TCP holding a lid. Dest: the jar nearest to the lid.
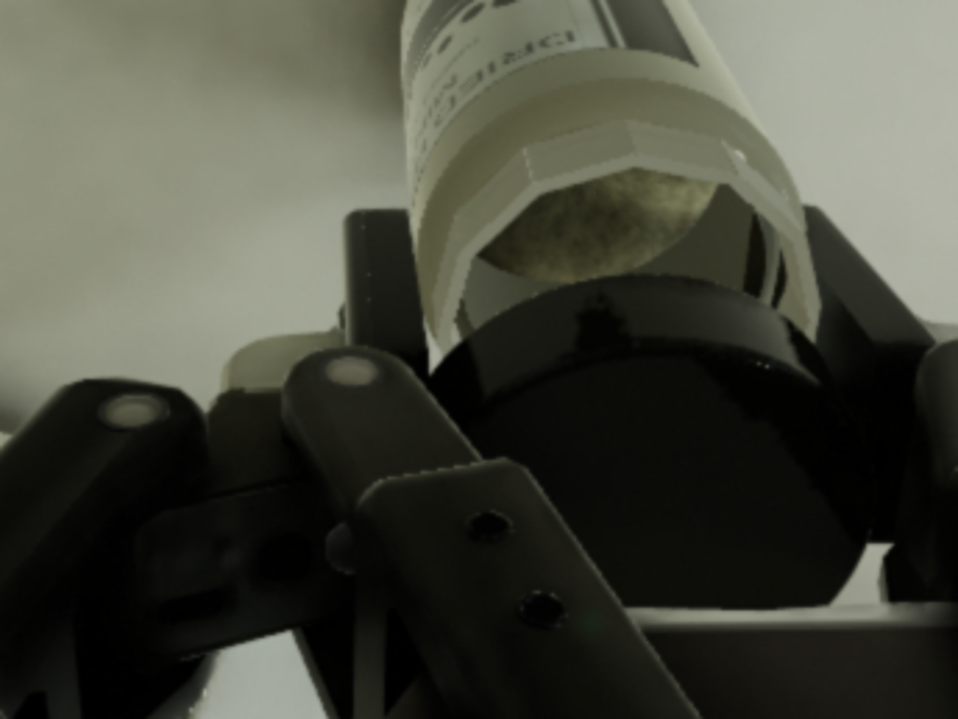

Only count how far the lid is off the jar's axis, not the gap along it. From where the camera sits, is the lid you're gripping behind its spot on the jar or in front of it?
Behind
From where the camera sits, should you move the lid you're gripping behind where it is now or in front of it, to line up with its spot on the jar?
In front
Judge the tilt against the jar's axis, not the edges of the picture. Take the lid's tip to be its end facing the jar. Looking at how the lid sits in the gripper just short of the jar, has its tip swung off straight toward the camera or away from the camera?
Its tip has swung 4° toward the camera.
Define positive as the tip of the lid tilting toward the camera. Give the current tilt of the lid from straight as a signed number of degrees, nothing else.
4
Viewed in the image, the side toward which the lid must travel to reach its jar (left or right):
Right
